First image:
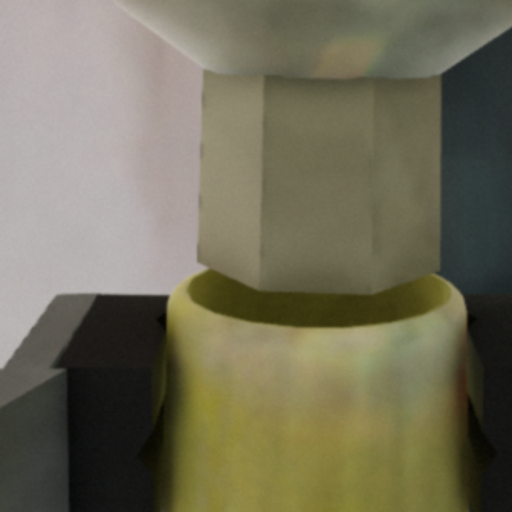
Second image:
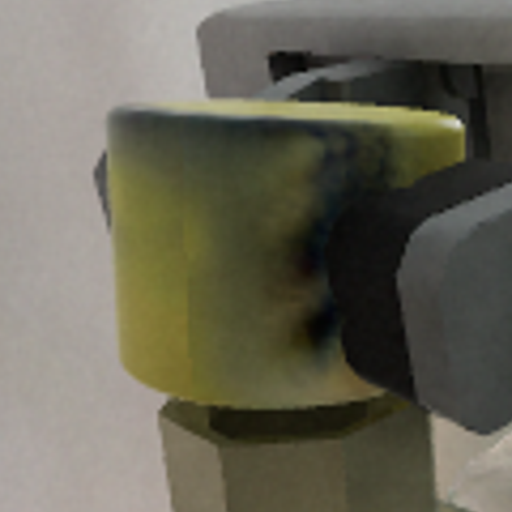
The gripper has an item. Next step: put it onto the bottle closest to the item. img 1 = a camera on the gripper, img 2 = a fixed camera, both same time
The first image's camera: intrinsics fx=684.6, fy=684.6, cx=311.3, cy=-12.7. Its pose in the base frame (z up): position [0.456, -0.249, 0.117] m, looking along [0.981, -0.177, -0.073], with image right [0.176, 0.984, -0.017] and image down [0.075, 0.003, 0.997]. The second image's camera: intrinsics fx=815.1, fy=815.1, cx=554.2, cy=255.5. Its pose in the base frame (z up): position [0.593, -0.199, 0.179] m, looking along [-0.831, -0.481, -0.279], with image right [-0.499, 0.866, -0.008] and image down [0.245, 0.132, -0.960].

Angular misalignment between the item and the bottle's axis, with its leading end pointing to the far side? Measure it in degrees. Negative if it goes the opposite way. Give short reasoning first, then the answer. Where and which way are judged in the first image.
Leading end at x=316, y=284
20 mm back along its center line: x=315, y=474
If it were straight, that would be at x=314, y=465
The difference has a component of 9.6 px to the near side
At about 5.59 px/mm, that's 9.6 / 5.59 = 1.7 mm
Its tail end leans asin(1.7 / 20) = 5° that way, so its leading end points to the far side
Answer: 5
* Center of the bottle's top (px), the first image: x=319, y=251
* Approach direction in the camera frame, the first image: [0.02, -1.00, 0.07]
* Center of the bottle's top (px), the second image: x=303, y=382
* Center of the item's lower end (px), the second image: x=299, y=348
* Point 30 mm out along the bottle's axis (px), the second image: x=274, y=97
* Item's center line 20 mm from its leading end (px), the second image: x=296, y=159
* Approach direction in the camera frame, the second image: [0.01, 0.96, 0.28]
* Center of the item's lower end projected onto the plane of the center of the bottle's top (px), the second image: x=303, y=381
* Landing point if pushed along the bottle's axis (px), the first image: x=317, y=251
